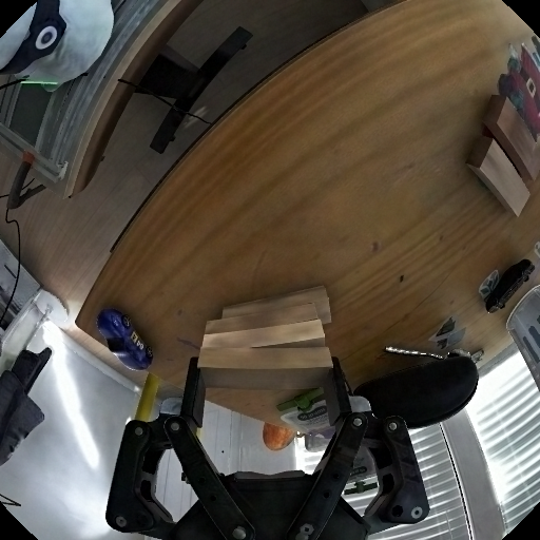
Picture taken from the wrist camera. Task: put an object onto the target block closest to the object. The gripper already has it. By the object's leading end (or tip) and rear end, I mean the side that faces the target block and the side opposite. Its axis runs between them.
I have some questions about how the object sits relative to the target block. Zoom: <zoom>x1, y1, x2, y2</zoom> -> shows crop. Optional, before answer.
<zoom>160, 290, 380, 510</zoom>
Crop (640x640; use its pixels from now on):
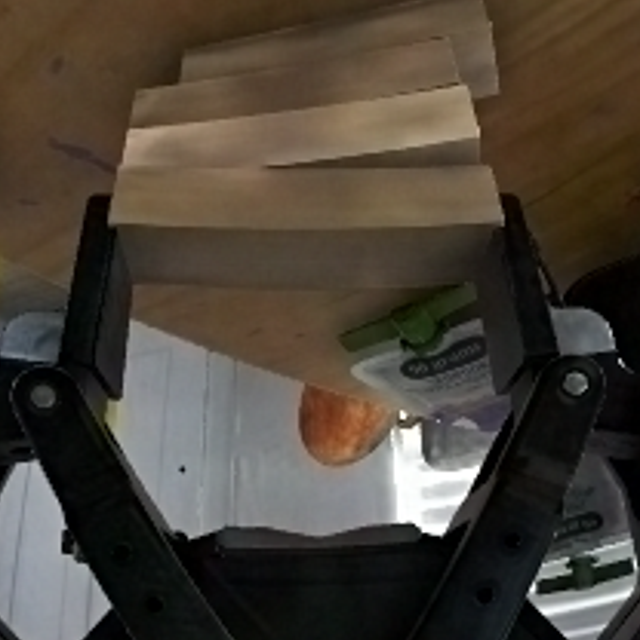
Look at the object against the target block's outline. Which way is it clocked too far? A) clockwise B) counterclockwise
A
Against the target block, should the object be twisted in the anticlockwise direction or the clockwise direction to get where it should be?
anticlockwise
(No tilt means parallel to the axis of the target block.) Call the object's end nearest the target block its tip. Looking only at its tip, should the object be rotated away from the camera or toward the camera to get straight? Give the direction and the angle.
Toward the camera, 2°
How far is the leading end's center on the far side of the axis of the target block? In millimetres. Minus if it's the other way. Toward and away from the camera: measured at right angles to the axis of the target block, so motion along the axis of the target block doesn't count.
-0.2
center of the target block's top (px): (303, 197)
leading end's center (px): (304, 203)
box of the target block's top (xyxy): [115, 134, 482, 241]
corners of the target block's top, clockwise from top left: (115, 180), (481, 134), (482, 202), (155, 241)
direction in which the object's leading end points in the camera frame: [-0.04, -0.55, 0.83]
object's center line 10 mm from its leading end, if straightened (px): (305, 243)
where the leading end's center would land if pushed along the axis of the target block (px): (304, 196)
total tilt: 2°
